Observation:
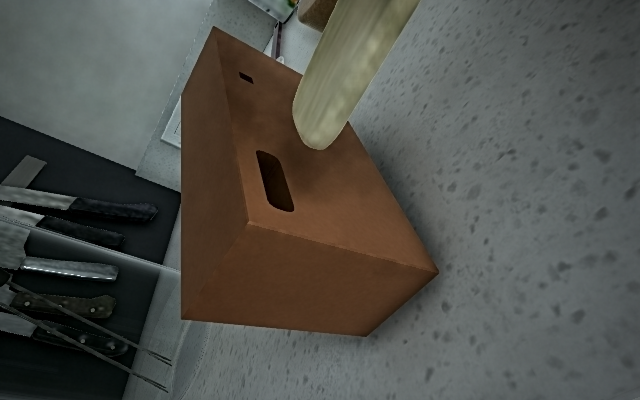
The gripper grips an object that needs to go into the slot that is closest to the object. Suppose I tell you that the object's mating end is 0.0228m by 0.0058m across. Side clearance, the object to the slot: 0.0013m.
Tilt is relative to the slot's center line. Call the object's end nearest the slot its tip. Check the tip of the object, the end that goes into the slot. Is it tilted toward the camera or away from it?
Away from it
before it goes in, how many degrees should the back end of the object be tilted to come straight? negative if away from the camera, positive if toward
-5°
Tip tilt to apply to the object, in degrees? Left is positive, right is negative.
+5°
